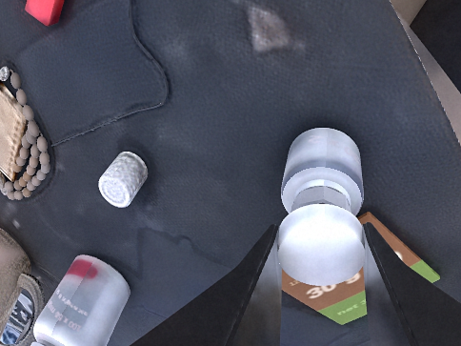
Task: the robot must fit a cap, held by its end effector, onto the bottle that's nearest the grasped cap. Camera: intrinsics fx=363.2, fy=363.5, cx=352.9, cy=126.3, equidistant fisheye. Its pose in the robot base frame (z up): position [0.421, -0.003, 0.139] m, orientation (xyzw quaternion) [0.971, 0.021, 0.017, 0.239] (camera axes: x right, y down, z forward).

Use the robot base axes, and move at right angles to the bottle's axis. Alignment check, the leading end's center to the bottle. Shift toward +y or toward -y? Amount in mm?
-y, 5.2 mm
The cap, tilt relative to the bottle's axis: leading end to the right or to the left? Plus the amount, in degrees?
left, 3°
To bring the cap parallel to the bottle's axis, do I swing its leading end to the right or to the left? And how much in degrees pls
right, 3°
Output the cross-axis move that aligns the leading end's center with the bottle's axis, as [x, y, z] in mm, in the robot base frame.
[-0.7, -5.2, 0.0]
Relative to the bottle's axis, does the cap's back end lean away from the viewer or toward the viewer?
toward
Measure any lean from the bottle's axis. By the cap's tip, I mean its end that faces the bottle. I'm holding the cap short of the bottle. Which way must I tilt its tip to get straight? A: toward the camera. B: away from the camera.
A
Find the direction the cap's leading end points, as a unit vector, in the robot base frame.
[-0.06, -0.03, -1.00]
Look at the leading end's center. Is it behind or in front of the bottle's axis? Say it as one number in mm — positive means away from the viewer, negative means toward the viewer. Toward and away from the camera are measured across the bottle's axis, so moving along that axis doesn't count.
-5.2
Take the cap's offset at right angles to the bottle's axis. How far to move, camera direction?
5.2 mm away from the camera.
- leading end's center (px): [320, 233]
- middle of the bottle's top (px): [320, 223]
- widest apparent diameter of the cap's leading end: 84 px
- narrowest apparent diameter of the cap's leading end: 61 px
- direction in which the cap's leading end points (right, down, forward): [-0.08, -0.44, 0.90]
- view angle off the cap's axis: 43°
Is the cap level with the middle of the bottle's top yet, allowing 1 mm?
no
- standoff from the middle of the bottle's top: 10.7 mm
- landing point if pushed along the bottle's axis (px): [322, 212]
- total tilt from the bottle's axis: 4°
